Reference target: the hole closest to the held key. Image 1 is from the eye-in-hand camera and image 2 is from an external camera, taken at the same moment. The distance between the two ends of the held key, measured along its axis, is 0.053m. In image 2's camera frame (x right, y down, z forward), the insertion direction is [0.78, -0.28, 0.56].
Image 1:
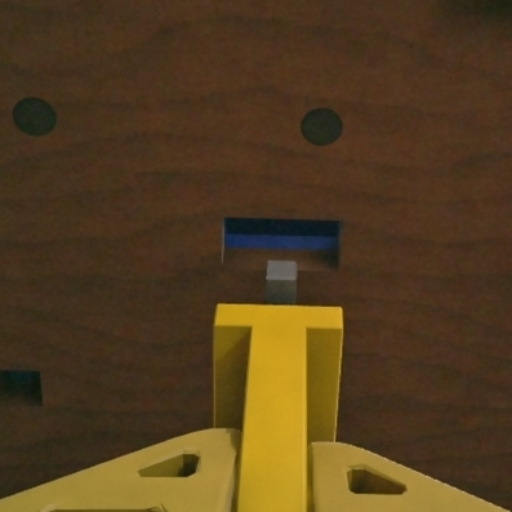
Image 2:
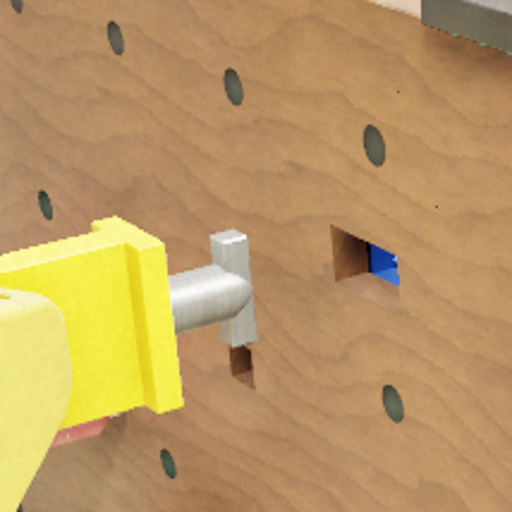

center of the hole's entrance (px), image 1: (281, 244)
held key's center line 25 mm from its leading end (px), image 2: (81, 330)
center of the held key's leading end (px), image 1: (279, 310)
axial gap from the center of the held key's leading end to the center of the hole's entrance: 19.5 mm
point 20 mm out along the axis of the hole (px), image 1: (280, 327)
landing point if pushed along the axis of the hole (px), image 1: (281, 230)
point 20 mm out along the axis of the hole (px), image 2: (245, 302)
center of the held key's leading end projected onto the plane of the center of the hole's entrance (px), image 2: (363, 253)
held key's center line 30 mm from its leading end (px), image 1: (272, 488)

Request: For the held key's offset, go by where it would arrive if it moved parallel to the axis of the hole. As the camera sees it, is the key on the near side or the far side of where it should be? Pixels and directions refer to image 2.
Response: the near side

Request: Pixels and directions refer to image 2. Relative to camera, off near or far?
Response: Near
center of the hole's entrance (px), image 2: (365, 268)

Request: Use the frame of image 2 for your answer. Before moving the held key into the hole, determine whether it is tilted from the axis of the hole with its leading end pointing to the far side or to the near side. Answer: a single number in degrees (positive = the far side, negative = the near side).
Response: -1

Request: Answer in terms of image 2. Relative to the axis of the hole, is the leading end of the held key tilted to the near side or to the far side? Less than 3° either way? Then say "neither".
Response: neither

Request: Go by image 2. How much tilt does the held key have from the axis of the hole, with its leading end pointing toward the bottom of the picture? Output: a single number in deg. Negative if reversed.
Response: 0
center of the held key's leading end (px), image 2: (246, 285)
